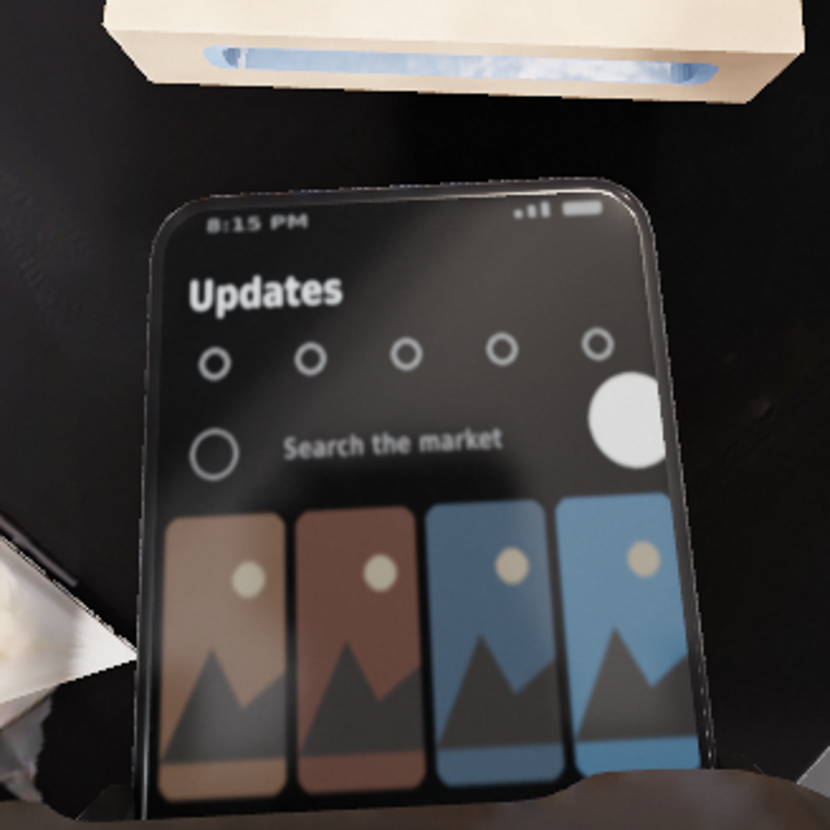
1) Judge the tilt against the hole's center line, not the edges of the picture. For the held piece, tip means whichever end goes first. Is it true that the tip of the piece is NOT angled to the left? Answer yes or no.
no
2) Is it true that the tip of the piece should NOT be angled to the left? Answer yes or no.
yes
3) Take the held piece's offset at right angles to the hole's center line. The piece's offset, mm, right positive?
-8.7 mm
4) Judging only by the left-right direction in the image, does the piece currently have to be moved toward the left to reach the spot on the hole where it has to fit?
No
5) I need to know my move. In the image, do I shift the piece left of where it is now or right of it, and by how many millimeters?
Right of it, 8.7 mm
